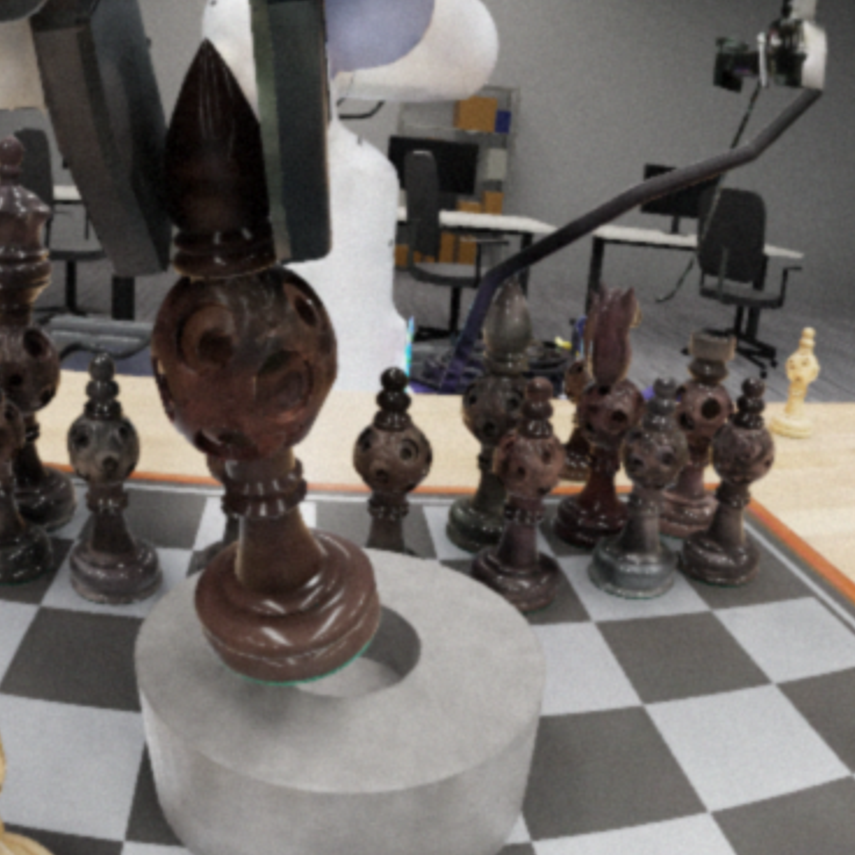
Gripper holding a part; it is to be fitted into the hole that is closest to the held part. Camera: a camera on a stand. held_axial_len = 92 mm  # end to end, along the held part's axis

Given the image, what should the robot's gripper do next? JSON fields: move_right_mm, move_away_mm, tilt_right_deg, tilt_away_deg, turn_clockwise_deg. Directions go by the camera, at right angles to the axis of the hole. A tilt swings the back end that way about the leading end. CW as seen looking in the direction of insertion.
{"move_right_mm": 8.7, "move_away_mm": 14.3, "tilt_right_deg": 9, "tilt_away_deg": 5, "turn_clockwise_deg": 0}
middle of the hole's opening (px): (340, 642)
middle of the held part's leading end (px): (292, 622)
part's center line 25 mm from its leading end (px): (265, 497)
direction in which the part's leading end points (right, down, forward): [0.04, 0.96, 0.29]
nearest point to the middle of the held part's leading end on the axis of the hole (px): (342, 580)
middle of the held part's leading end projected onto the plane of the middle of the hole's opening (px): (293, 687)
